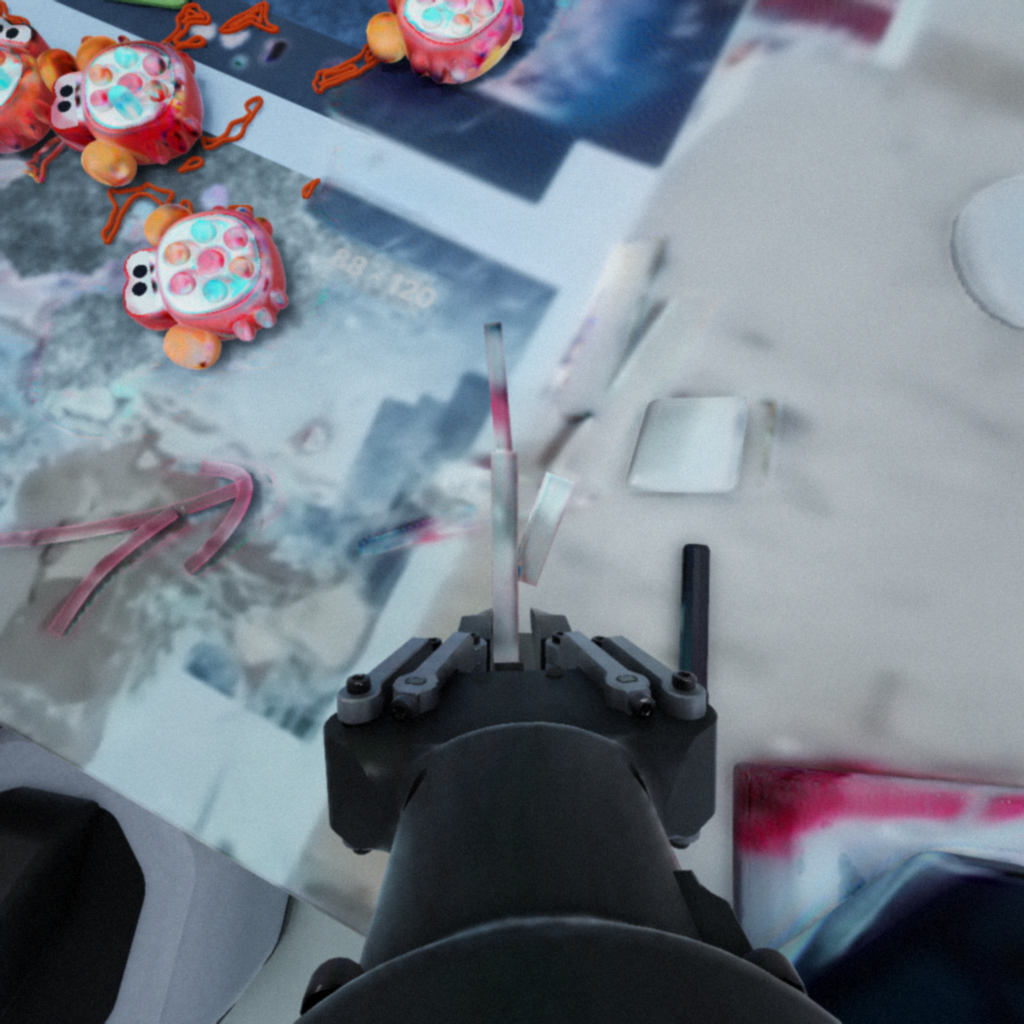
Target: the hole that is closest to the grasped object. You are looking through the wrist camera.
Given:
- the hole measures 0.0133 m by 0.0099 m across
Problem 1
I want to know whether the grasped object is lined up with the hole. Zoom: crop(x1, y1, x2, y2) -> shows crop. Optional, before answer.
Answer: crop(440, 560, 570, 690)
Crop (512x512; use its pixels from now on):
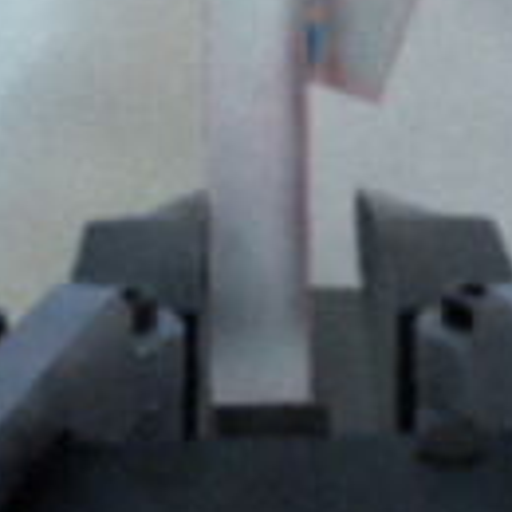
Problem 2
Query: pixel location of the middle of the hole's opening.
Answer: (273, 428)
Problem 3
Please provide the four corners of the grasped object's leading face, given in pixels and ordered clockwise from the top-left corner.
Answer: (209, 374), (304, 368), (309, 402), (211, 407)
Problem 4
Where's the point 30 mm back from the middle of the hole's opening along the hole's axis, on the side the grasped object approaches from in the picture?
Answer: (285, 189)
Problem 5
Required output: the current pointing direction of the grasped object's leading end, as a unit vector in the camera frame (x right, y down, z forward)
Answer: [0.02, 0.98, 0.18]
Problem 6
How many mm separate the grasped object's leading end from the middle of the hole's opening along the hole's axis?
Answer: 5.5 mm
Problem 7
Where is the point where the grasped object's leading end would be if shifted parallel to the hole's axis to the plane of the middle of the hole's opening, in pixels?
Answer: (256, 430)
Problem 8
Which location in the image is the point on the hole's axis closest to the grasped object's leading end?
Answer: (275, 386)
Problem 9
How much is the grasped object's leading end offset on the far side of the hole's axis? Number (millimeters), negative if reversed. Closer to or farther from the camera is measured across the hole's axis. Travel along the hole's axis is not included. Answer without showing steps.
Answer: -0.5
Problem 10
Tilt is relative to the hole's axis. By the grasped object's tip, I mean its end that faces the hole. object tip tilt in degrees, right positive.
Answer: 4
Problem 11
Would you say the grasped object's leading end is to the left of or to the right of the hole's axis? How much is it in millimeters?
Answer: Left, 1.9 mm
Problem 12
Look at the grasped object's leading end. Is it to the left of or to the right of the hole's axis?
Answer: Left
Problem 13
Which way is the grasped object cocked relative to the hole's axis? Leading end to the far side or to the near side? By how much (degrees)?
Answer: Near side, 4°
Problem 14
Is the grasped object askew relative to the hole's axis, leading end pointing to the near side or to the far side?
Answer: Near side
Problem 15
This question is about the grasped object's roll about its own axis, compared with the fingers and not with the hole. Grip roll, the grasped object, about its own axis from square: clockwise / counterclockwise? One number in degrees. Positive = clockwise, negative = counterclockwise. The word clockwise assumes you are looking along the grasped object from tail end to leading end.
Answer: -3
